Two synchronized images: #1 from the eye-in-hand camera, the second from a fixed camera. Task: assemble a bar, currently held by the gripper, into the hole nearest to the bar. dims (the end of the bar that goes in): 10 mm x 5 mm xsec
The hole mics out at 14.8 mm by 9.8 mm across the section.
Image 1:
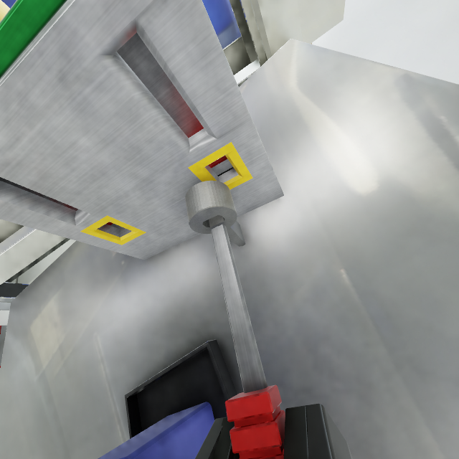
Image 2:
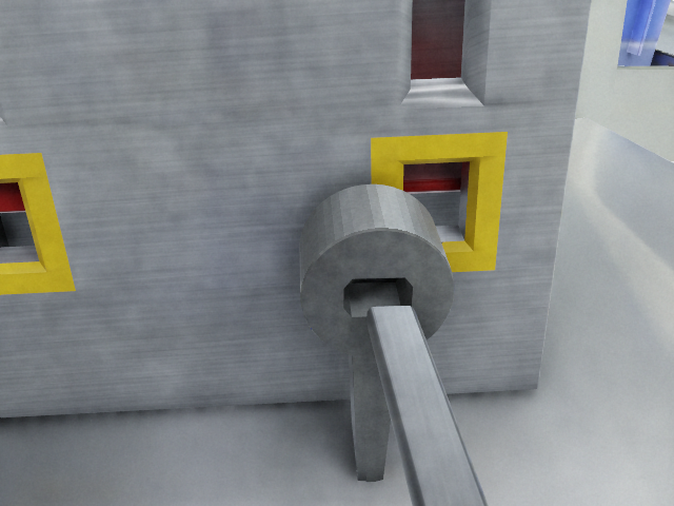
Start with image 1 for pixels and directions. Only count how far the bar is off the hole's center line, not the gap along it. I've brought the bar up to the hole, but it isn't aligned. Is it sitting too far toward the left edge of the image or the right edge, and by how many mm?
The right edge, 2.0 mm

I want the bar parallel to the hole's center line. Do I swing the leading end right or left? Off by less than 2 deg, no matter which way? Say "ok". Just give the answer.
ok

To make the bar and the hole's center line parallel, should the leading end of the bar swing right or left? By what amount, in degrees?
0 deg

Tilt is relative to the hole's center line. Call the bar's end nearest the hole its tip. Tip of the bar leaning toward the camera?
No

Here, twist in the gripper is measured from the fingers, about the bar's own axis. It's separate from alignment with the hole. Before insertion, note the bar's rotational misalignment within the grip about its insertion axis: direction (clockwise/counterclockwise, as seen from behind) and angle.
Clockwise, 11°

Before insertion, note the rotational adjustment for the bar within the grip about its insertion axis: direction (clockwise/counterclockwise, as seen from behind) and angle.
Counterclockwise, 11°

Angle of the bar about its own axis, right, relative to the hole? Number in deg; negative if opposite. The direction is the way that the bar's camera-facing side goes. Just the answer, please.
1

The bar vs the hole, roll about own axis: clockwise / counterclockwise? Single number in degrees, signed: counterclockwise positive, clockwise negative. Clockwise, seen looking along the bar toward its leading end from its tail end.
-1
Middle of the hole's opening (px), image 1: [213, 221]
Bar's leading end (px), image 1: [218, 227]
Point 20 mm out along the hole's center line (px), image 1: [219, 247]
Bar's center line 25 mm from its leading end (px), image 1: [225, 260]
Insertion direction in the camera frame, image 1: [-0.22, -0.85, 0.48]
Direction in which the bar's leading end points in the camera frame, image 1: [-0.22, -0.80, 0.56]
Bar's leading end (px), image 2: [389, 313]
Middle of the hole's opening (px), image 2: [378, 297]
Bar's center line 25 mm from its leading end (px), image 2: [411, 383]
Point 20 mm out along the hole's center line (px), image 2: [388, 355]
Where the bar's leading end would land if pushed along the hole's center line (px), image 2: [386, 299]
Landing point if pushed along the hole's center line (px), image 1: [216, 220]
